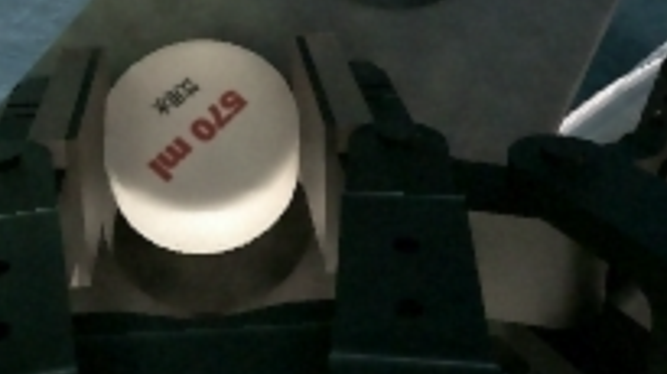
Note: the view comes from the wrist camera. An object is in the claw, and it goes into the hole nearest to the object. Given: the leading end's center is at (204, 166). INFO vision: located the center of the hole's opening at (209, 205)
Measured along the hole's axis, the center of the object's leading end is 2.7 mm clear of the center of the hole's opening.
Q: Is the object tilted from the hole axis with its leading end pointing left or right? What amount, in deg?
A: 0°

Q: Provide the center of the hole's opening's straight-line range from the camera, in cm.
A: 16.6 cm

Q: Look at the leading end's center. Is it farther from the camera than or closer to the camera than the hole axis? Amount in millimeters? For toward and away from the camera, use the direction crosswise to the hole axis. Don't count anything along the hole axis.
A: 6.0 mm farther

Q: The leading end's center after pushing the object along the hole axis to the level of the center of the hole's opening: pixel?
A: (205, 173)

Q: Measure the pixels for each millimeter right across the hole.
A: 5.8

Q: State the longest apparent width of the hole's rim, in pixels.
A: 214

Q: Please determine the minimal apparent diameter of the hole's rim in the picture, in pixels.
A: 198

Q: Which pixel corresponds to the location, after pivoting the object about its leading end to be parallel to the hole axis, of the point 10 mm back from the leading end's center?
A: (200, 140)

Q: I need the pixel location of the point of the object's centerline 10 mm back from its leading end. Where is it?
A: (200, 140)
